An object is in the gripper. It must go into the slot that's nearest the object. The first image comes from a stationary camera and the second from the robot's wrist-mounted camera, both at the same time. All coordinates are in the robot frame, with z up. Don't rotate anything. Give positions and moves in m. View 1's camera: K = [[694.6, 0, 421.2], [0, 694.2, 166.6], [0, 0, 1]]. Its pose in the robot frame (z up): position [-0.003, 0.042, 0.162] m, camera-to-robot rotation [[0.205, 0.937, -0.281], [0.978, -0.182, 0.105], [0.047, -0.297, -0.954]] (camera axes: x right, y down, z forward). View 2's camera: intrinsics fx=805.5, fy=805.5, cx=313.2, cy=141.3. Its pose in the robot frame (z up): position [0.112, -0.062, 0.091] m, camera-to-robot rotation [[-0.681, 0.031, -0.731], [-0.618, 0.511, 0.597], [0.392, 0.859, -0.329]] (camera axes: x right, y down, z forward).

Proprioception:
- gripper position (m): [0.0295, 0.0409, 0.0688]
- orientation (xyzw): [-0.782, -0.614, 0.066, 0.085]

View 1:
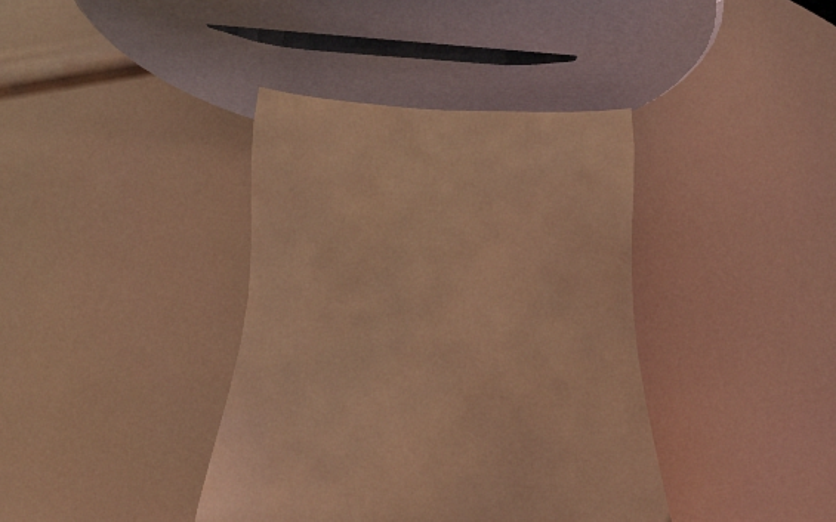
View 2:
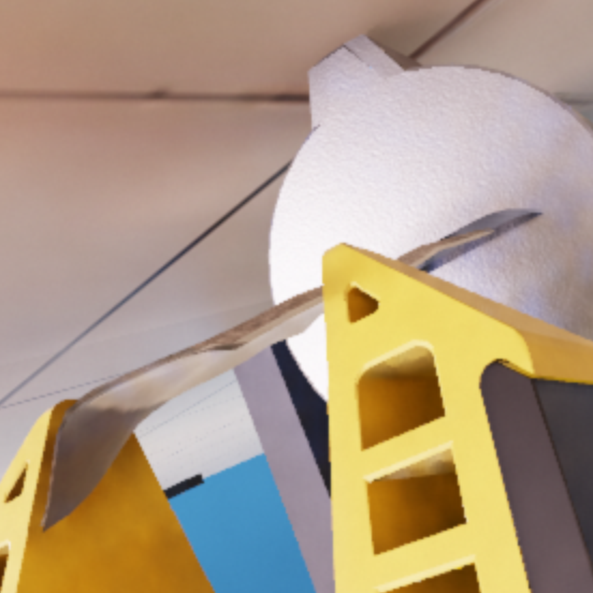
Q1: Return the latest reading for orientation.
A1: [-0.782, -0.614, 0.066, 0.085]
